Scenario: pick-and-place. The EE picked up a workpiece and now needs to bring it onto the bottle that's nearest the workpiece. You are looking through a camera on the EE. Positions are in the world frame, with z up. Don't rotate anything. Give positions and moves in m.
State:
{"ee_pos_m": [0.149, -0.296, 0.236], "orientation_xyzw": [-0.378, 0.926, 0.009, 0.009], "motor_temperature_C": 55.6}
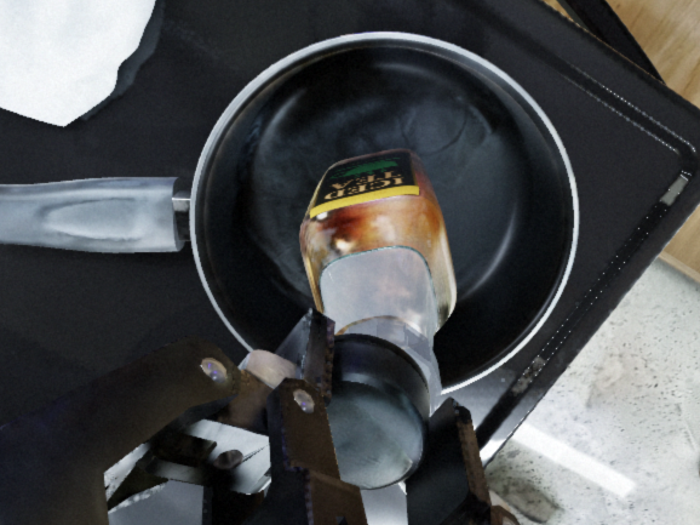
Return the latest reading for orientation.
[-0.378, 0.926, 0.009, 0.009]
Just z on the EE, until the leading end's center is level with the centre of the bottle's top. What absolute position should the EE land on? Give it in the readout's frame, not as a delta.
[0.149, -0.296, 0.231]
